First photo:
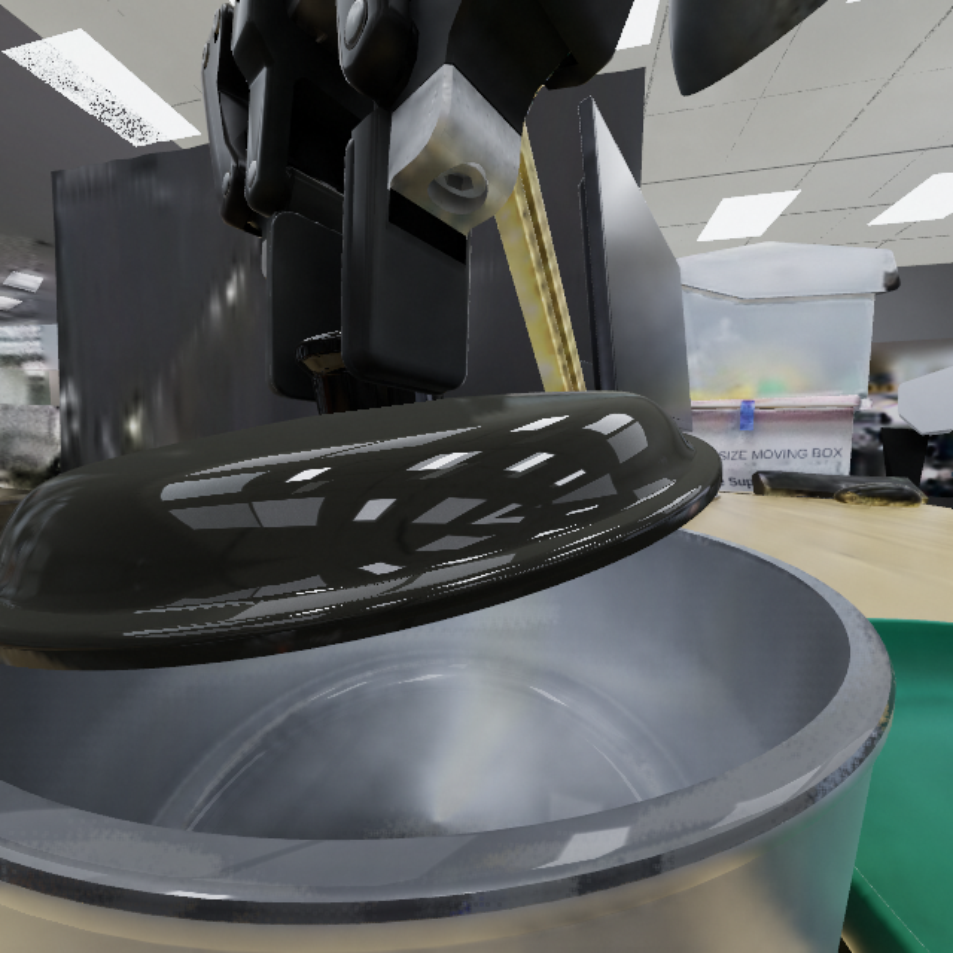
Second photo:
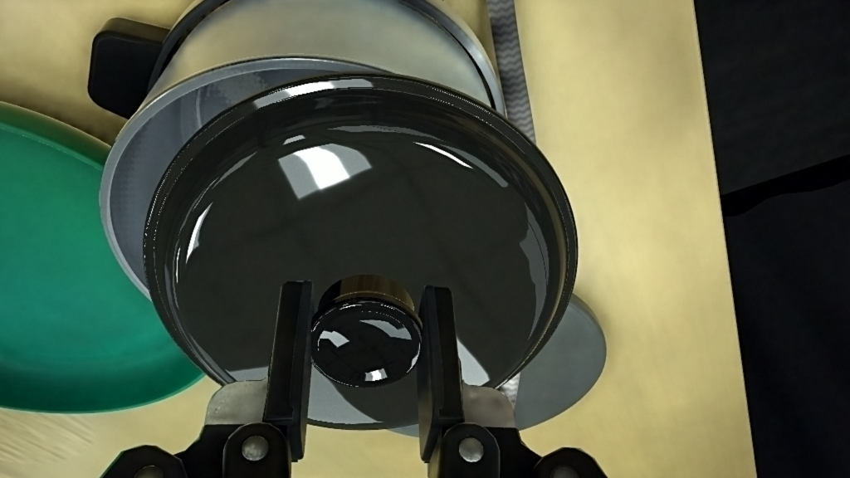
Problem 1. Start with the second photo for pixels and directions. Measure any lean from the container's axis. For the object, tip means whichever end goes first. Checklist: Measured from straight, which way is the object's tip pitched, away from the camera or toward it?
The tip is pitched 12° away from the camera.
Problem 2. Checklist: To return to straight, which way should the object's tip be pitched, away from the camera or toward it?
The tip should be pitched 12° toward the camera.
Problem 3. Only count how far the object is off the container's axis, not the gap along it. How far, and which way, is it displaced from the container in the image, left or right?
14.5 mm right
